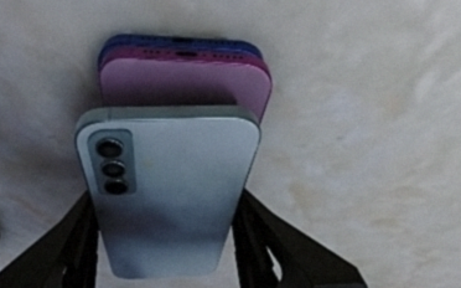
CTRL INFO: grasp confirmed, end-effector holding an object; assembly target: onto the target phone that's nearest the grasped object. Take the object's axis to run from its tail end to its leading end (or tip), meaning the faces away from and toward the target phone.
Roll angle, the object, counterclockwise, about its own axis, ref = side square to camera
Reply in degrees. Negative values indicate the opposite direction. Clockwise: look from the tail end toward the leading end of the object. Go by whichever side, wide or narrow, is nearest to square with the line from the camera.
-3

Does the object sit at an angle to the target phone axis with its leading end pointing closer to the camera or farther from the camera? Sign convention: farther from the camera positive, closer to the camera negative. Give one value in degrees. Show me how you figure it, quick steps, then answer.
If it were straight, the object would be seen about 58° from end-on
It's seen about 58° from end-on
Its tail end leans 58 - 58 = 0°
So: 0

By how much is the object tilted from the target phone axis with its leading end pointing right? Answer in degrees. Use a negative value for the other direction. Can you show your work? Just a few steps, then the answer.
Leading end at [165, 213]
10 mm back along its center line: [166, 229]
If it were straight, that would be at [163, 229]
The difference has a component of 2.5 px right
At about 1.9 px/mm, that's 2.5 / 1.9 = 1.3 mm
Its tail end leans asin(1.3 / 10) = 7° that way, so its leading end points left
So: -7

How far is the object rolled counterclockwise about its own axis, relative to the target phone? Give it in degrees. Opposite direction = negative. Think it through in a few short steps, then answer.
Across its leading end, its midline runs from [99, 215] to [230, 210]
Matched to the target phone, that would run from [99, 215] to [230, 210]
So it's rolled about 0°
So: 0

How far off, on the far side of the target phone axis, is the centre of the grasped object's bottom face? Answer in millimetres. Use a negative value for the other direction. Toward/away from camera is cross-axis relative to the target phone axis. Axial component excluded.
8.4

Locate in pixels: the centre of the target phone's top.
[176, 179]

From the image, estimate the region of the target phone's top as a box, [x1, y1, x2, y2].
[91, 53, 281, 244]

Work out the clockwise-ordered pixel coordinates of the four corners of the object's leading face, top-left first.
[70, 106], [264, 102], [212, 265], [114, 269]

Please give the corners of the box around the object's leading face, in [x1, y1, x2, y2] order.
[70, 102, 264, 269]

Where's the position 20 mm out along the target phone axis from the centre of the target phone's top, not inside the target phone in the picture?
[174, 209]

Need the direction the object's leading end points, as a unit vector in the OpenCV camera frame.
[-0.05, -0.77, 0.64]

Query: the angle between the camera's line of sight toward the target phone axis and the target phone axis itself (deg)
52°

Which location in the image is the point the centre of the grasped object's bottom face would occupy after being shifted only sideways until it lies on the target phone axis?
[174, 205]

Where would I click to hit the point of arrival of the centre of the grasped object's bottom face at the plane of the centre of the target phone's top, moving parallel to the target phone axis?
[168, 187]
